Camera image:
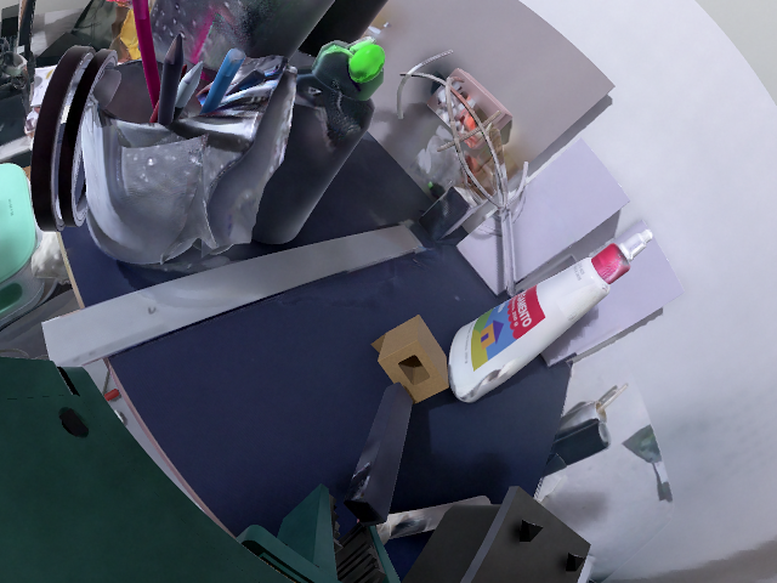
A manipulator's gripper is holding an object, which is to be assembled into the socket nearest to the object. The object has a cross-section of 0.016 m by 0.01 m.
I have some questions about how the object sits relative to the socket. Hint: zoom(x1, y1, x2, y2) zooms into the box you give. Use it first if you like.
zoom(320, 320, 490, 490)
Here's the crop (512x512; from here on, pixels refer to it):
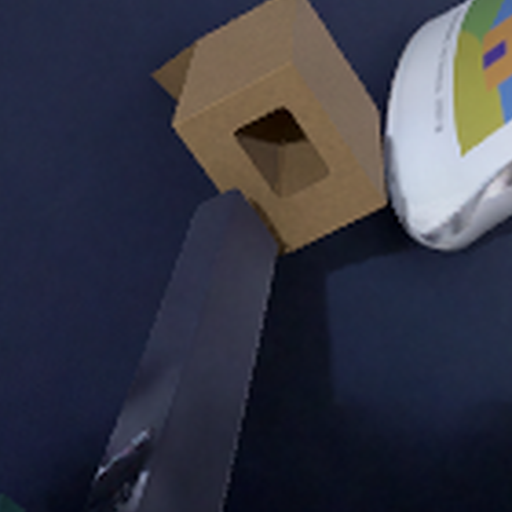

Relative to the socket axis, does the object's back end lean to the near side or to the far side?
near side

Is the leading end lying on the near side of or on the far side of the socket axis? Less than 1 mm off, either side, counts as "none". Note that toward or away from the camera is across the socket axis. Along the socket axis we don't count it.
far side

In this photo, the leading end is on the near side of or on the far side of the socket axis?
far side
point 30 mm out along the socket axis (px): (274, 238)
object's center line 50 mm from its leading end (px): (192, 384)

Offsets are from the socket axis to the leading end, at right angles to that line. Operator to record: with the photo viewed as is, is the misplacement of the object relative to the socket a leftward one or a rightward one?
Leftward
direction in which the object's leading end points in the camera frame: [0.17, -0.22, 0.96]
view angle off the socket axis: 30 degrees
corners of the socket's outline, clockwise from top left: (230, 132), (285, 103), (333, 174), (279, 201)
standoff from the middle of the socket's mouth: 9.7 mm
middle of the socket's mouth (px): (282, 153)
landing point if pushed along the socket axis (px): (242, 199)
